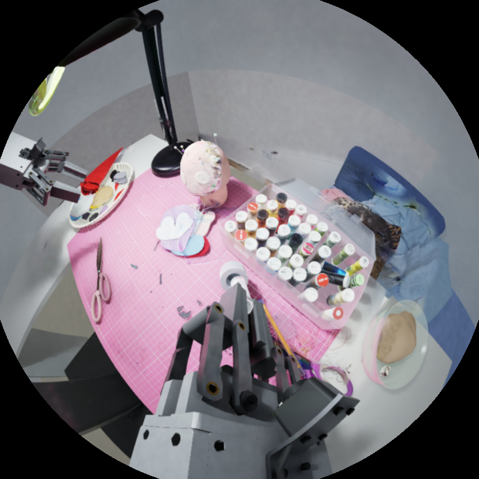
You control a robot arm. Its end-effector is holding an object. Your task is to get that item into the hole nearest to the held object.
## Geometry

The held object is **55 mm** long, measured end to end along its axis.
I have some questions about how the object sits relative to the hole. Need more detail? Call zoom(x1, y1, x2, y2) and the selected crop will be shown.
zoom(190, 240, 290, 340)
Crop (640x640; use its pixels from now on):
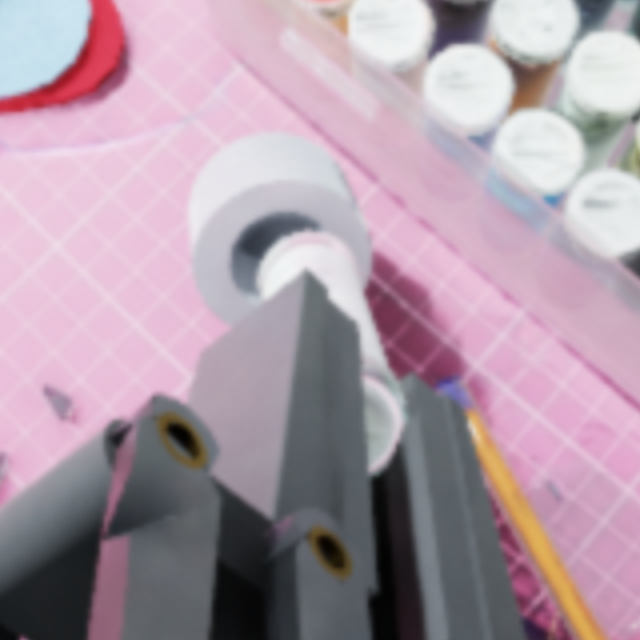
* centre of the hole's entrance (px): [283, 262]
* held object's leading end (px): [308, 278]
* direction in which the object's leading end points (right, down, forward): [-0.11, -0.14, 0.98]
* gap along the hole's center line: 8.3 mm
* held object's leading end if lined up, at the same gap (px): [287, 281]
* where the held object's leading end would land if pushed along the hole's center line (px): [303, 260]
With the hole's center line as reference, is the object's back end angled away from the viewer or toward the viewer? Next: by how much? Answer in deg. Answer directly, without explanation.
toward, 4°
